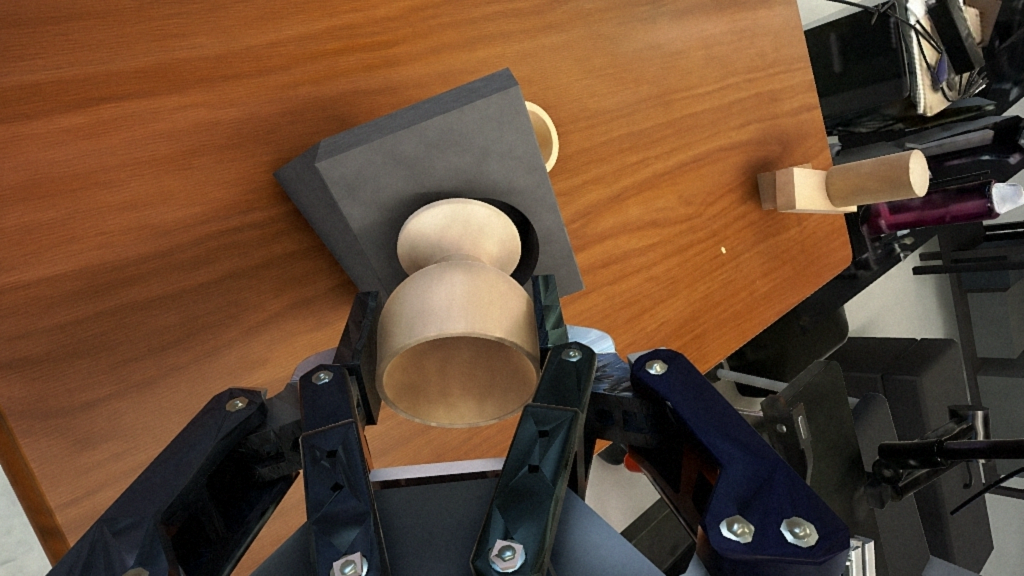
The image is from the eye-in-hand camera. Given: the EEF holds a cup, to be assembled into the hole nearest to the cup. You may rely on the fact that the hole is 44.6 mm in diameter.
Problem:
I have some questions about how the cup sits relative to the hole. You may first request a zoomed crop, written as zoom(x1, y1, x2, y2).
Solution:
zoom(280, 80, 620, 420)
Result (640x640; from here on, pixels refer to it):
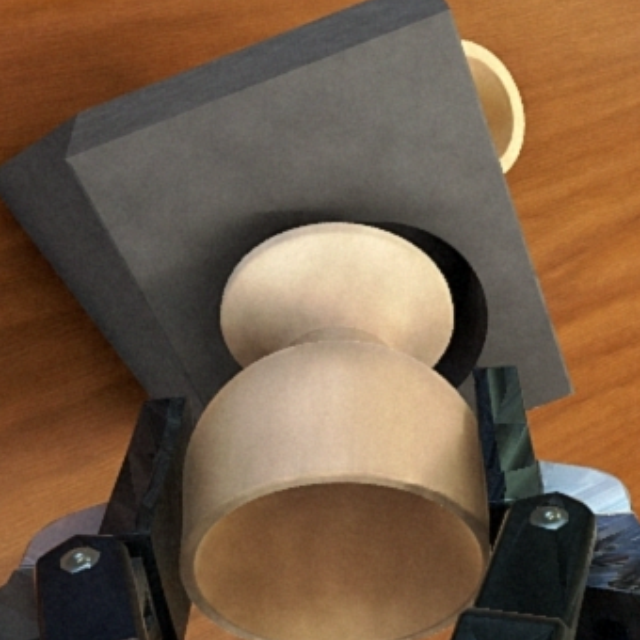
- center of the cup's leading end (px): (337, 309)
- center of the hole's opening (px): (372, 329)
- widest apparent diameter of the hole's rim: 235 px
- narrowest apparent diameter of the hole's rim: 202 px
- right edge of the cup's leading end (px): (451, 295)
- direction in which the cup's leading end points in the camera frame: [-0.07, -0.73, 0.68]
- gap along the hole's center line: 6.7 mm
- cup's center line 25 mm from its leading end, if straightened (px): (351, 382)
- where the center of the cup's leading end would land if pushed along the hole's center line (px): (334, 291)
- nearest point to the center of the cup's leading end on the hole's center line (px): (376, 347)

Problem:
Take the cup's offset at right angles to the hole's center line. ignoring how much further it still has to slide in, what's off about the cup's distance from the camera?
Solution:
it's too close

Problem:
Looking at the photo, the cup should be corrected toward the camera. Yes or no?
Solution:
No

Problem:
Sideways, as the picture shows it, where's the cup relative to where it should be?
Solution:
Too far left

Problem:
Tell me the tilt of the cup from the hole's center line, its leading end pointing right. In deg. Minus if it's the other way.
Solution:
+7.0

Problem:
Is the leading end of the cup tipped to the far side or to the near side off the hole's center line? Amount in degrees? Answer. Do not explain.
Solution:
13.0 degrees to the near side

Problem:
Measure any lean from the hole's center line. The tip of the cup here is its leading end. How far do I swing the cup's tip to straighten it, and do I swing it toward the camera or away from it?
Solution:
13.0°, away from the camera
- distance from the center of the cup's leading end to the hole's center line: 11.0 mm
